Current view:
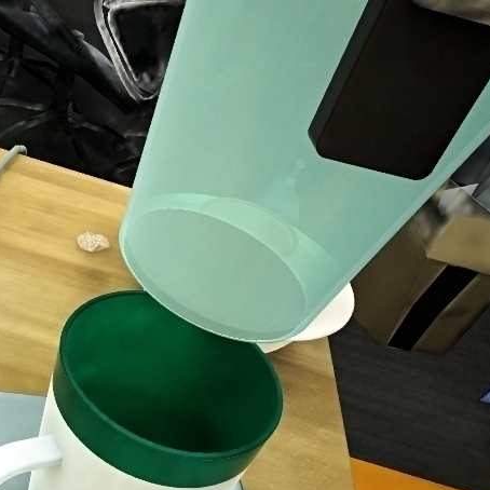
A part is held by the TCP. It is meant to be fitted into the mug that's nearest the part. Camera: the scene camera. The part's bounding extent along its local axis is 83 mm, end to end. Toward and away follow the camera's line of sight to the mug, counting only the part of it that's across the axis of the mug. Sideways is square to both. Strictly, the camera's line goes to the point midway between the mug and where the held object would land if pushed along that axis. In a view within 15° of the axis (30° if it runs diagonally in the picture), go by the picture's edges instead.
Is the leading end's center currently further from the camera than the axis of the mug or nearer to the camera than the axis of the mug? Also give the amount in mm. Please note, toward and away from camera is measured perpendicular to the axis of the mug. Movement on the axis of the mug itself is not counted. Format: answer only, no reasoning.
0.6 mm nearer
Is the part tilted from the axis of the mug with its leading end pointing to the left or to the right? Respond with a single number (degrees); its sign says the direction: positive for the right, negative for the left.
-5
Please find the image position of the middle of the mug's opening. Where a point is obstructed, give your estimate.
x=172, y=362
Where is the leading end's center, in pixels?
x=213, y=272
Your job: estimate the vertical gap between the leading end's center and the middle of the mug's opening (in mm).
37.3
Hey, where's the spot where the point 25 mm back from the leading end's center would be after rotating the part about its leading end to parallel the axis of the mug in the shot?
x=247, y=196
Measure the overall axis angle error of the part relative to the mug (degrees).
5
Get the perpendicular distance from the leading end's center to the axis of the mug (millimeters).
0.7
